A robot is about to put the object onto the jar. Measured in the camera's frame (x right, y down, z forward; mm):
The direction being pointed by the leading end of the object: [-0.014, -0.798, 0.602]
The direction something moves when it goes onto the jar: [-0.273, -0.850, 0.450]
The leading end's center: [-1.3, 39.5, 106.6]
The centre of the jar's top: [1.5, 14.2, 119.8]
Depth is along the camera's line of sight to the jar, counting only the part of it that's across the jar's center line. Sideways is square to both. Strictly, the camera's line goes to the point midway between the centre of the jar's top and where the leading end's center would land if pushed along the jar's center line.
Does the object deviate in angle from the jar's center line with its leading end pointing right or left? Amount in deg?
14.2° right

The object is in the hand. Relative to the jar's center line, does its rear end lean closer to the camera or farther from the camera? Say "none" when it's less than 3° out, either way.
Closer

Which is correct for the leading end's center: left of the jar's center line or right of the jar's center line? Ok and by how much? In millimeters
10 mm left
